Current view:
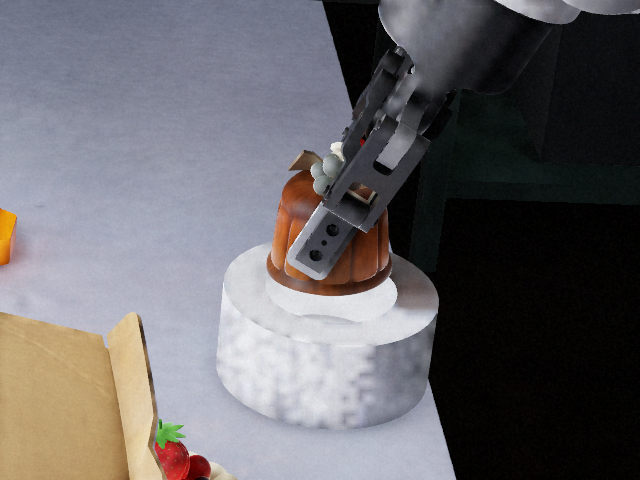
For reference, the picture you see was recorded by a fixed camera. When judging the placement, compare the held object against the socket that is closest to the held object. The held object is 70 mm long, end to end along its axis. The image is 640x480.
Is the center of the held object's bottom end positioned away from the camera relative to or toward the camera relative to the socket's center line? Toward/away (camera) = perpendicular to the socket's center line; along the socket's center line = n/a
away

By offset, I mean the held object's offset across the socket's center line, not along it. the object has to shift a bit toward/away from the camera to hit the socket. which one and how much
toward, 15.3 mm

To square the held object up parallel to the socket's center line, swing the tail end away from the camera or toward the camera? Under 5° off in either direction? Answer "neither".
neither

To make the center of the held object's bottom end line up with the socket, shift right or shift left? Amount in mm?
right, 2.4 mm

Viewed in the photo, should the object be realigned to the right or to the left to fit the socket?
Right

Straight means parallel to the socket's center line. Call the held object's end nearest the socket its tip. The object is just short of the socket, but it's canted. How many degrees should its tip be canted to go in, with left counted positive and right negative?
+4°
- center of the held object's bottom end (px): [329, 268]
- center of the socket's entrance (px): [331, 288]
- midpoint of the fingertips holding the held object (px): [315, 236]
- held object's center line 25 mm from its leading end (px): [331, 223]
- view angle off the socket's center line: 60°
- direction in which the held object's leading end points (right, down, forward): [-0.04, 0.89, 0.46]
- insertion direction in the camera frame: [-0.10, 0.87, 0.48]
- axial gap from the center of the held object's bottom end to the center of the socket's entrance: 2.9 mm
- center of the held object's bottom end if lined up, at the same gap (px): [332, 283]
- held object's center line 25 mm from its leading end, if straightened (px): [334, 224]
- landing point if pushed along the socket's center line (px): [328, 273]
